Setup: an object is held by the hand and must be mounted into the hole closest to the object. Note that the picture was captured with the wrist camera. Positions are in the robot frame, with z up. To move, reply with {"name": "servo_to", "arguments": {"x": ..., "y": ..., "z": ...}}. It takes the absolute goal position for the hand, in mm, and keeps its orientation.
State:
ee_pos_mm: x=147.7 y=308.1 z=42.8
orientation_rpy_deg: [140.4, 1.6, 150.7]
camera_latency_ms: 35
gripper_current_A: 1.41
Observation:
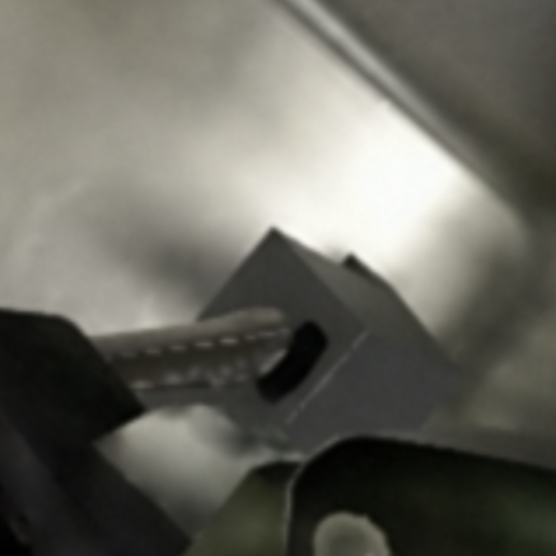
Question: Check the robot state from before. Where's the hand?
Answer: x=147.7 y=308.1 z=42.8
